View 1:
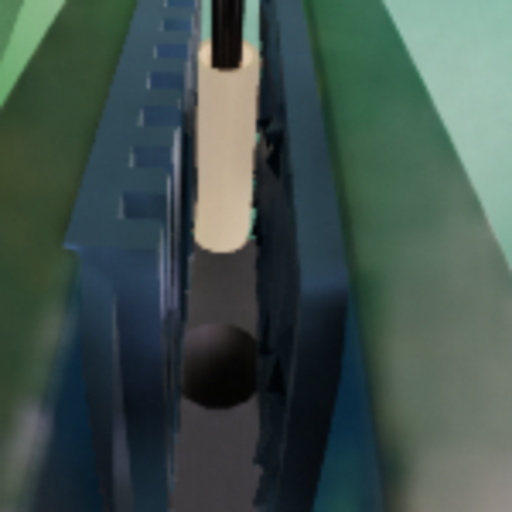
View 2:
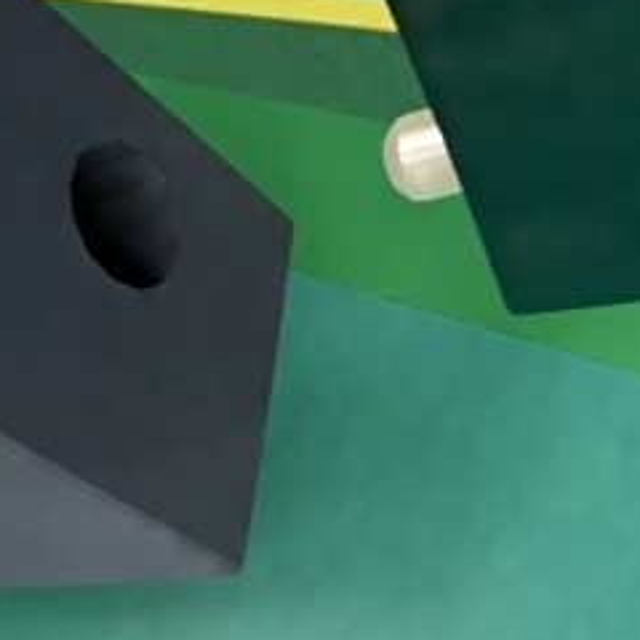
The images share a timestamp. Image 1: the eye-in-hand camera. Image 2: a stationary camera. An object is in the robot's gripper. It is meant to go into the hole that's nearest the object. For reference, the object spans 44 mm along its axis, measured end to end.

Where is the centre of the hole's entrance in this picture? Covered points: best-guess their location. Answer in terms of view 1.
[218, 365]
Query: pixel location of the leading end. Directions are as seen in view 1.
[220, 239]
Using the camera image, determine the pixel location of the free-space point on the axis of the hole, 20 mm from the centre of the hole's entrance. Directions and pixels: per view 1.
[219, 275]
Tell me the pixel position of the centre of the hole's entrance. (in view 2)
[128, 212]
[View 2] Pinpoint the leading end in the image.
[395, 163]
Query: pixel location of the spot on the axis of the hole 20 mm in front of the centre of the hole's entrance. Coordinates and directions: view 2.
[357, 125]
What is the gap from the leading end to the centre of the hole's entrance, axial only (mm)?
20.1
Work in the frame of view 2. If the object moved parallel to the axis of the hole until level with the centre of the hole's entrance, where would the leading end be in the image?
[166, 243]
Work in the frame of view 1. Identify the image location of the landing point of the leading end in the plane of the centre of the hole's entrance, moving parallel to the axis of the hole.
[218, 333]
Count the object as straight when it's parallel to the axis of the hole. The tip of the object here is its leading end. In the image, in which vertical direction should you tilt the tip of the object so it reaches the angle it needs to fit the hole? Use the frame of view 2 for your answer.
Down
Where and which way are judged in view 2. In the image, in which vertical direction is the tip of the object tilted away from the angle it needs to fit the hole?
Up
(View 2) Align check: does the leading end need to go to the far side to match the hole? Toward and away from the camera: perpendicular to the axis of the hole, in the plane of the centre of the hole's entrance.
No
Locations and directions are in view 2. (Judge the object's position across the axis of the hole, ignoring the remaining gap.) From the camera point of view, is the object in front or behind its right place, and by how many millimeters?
Behind, 3.1 mm
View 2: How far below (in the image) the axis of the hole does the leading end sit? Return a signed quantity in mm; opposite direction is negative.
+3.1
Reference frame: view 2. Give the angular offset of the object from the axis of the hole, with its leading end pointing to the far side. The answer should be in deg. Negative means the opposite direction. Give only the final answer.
-5
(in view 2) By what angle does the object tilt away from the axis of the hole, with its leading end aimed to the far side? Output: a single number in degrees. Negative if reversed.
-5
